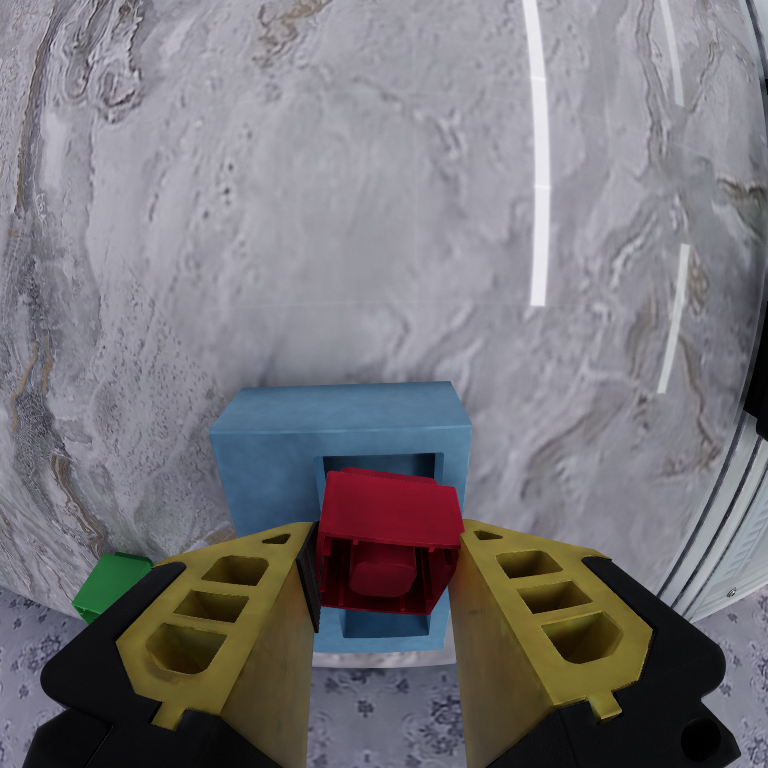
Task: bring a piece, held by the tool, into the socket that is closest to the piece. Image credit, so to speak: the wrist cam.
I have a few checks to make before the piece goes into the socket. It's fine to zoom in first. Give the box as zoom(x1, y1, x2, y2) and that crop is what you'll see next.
zoom(270, 390, 540, 660)
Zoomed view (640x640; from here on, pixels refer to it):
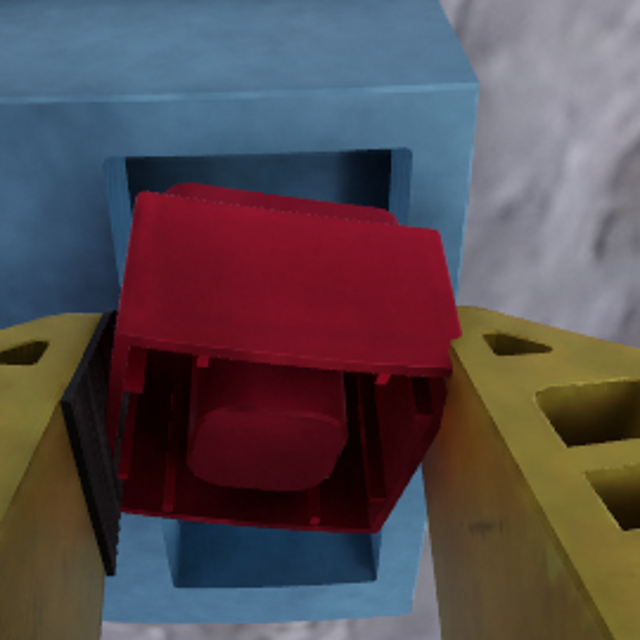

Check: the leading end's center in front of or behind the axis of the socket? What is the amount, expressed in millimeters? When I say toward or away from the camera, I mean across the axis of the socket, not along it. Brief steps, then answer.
Leading end at [264, 277], socket at [261, 274]
Gap along the axis ≈ 5.2 mm
Pushed straight in, it lands at [263, 250]
Its miss has a component of 23.9 px toward the viewer
Scale that way ≈ 6.32 px/mm
Offset = 23.9 / 6.32 = 3.8 mm
Answer: 3.8 mm in front

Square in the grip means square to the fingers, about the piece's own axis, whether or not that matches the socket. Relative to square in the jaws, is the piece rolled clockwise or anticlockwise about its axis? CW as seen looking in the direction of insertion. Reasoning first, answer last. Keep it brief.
Across its leading end, its midline runs from [150, 262] to [375, 290]
Square in the fingers, that would run from [149, 276] to [378, 276]
So it's rolled about 11° clockwise
Answer: clockwise

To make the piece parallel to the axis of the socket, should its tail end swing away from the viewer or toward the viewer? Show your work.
If it were straight, the piece would be seen about 40° from end-on
It's seen about 46° from end-on
Its tail end leans 46 - 40 = 6° away from the viewer, so its leading end points toward the viewer
Answer: toward

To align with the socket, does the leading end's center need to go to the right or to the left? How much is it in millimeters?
0.3 mm left

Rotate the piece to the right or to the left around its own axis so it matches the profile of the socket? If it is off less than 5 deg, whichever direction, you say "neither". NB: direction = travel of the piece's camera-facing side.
left

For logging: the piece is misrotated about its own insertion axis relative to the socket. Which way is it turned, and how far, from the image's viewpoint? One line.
clockwise 12 degrees

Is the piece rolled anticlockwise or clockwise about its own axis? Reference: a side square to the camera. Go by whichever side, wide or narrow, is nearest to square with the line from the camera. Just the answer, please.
clockwise
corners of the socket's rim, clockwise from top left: [101, 157], [412, 147], [397, 367], [134, 376]
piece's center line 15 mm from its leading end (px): [265, 379]
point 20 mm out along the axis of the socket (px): [265, 392]
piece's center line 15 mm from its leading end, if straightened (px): [267, 368]
